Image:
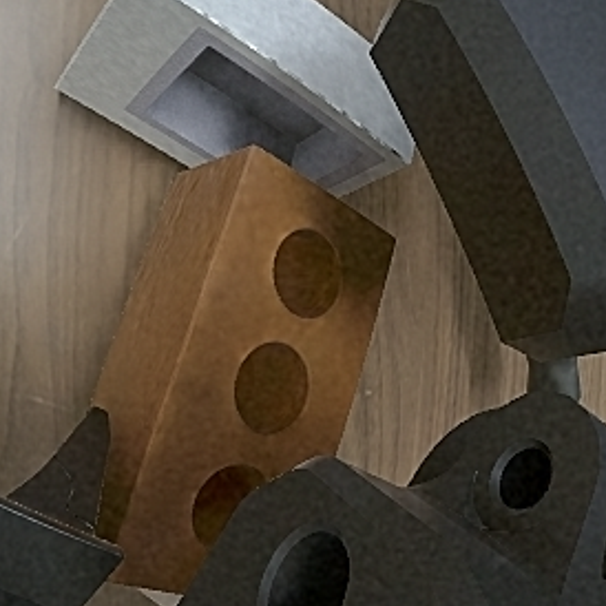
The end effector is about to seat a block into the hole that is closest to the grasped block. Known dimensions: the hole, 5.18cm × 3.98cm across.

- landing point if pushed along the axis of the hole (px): (302, 147)
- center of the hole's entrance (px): (249, 131)
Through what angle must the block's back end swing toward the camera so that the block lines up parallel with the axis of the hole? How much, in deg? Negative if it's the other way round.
9
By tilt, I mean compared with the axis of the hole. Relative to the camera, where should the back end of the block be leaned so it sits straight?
Toward the camera
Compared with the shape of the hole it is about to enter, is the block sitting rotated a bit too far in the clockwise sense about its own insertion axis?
Yes
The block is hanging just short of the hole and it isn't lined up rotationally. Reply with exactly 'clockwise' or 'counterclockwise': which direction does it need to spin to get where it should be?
counterclockwise
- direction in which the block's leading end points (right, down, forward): [0.32, -0.92, 0.21]
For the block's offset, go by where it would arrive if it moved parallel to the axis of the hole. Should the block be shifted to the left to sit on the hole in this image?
Yes
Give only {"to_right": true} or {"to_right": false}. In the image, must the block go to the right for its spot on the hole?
{"to_right": false}
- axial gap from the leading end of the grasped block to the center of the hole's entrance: 19.5 mm
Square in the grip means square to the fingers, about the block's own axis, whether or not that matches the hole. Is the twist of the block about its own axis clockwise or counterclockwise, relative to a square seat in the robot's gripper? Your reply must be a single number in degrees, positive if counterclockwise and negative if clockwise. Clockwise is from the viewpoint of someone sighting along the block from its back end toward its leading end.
-10
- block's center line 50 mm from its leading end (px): (226, 386)
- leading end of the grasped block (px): (284, 204)
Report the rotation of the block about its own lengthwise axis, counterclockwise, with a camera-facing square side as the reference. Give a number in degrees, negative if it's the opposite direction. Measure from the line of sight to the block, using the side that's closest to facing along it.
-33
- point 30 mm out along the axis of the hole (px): (217, 219)
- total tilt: 9°
